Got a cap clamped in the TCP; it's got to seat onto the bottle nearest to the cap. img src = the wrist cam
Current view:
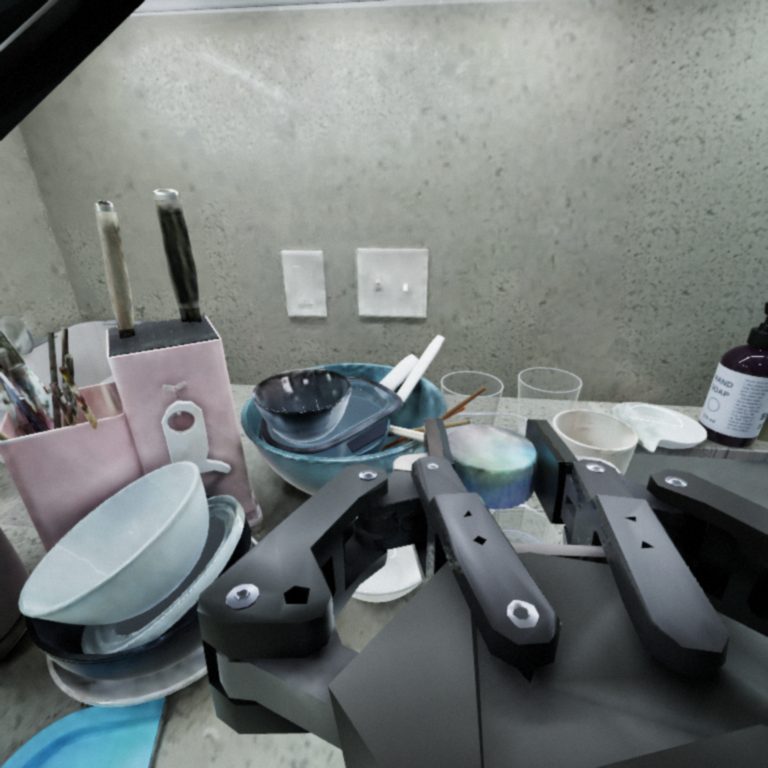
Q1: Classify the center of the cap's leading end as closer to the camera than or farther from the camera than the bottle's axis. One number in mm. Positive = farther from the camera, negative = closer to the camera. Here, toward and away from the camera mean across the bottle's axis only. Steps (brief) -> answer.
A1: Leading end at (486, 480), bottle at (520, 528)
Gap along the axis ≈ 17.1 mm
Pushed straight on, it lands at (482, 515)
Its miss has a component of 3.9 px farther from the camera
Scale that way ≈ 1.81 px/mm
Offset = 3.9 / 1.81 = 2.2 mm
Final answer: 2.2
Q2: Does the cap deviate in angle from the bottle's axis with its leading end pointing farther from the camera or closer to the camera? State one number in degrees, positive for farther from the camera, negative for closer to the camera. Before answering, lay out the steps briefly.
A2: Leading end at (486, 480)
10 mm back along its center line: (488, 457)
If it were straight, that would be at (489, 458)
The difference has a component of 0.8 px farther from the camera
At about 1.57 px/mm, that's 0.8 / 1.57 = 0.5 mm
Its back end leans asin(0.5 / 10) = 3° that way, so its leading end points closer to the camera
Final answer: -3
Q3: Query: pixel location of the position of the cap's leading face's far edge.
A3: (491, 457)
